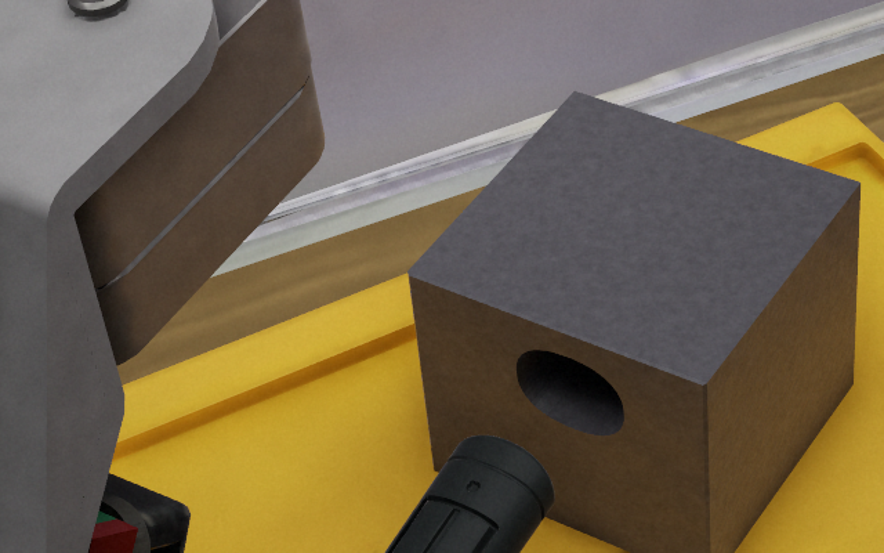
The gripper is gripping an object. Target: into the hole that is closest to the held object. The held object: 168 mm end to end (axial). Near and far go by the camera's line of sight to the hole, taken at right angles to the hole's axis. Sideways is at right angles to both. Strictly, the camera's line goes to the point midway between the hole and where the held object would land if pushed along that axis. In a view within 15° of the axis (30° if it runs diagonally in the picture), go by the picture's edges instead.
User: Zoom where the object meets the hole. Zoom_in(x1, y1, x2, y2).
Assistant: zoom_in(410, 243, 720, 553)
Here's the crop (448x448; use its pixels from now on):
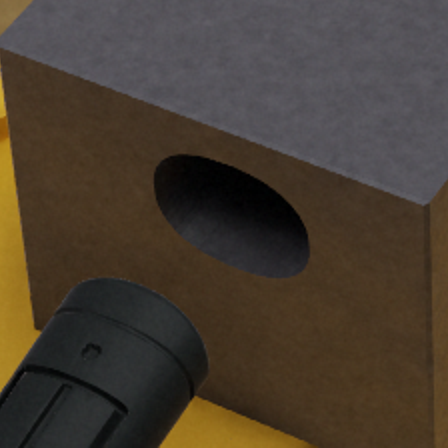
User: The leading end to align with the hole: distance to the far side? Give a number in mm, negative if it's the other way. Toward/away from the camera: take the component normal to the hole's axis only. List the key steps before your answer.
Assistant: Leading end at (150, 318), hole at (230, 216)
Gap along the axis ≈ 21.5 mm
Pushed straight in, it lands at (246, 199)
Its miss has a component of 23.3 px to the near side
Scale that way ≈ 5.05 px/mm
Offset = 23.3 / 5.05 = 4.6 mm
So: 4.6
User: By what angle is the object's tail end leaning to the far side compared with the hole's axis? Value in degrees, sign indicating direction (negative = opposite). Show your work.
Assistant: Leading end at (150, 318)
10 mm back along its center line: (104, 383)
If it were straight, that would be at (102, 375)
The difference has a component of 5.3 px to the far side
At about 4.86 px/mm, that's 5.3 / 4.86 = 1.1 mm
Its tail end leans asin(1.1 / 10) = 6° that way, so its leading end points to the near side
So: 6
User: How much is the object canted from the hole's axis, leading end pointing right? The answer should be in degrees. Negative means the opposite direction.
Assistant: -4
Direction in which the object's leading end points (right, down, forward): [0.52, -0.69, 0.50]
